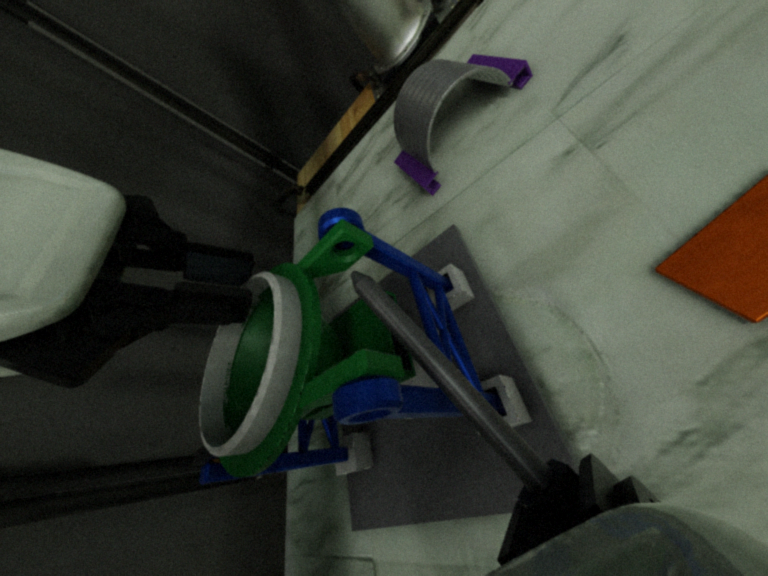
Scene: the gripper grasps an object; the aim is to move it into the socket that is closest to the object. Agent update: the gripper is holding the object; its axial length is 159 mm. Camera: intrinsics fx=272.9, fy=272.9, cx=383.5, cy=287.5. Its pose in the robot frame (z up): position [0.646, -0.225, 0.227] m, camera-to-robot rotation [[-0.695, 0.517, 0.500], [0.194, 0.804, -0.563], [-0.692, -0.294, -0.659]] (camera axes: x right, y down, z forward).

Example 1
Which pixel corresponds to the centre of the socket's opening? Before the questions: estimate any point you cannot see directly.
[345, 252]

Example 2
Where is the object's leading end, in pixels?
[353, 273]

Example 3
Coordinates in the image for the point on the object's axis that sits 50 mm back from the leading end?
[412, 338]

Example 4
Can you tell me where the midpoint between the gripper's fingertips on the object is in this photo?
[586, 515]

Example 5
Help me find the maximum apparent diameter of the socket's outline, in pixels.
28 px

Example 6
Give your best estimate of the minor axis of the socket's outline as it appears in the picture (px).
19 px

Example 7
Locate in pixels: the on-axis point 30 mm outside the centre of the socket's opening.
[352, 294]

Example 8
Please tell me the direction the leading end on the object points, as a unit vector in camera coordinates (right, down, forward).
[-0.64, -0.68, 0.37]

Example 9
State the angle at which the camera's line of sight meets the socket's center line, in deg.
46.9°

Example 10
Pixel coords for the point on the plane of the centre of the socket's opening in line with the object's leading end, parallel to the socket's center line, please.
[350, 257]

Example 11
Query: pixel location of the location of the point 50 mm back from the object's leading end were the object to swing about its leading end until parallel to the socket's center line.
[367, 356]

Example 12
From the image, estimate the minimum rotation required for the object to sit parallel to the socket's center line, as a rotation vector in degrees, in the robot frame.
[24, 0, -17]

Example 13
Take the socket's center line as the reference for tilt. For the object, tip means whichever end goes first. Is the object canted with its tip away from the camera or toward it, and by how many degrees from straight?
Tip toward the camera, 5.4°

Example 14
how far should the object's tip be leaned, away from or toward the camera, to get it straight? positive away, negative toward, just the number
+5.4°

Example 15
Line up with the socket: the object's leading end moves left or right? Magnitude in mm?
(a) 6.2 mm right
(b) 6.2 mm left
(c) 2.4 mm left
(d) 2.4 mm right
c

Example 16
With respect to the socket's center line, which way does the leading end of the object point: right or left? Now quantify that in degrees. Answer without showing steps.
Left, 28.3°

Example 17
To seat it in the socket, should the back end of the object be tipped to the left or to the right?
left

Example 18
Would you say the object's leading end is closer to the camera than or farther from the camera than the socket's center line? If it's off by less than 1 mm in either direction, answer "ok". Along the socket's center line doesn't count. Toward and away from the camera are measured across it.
Farther

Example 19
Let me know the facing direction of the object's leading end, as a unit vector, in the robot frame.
[0.28, -0.88, 0.39]
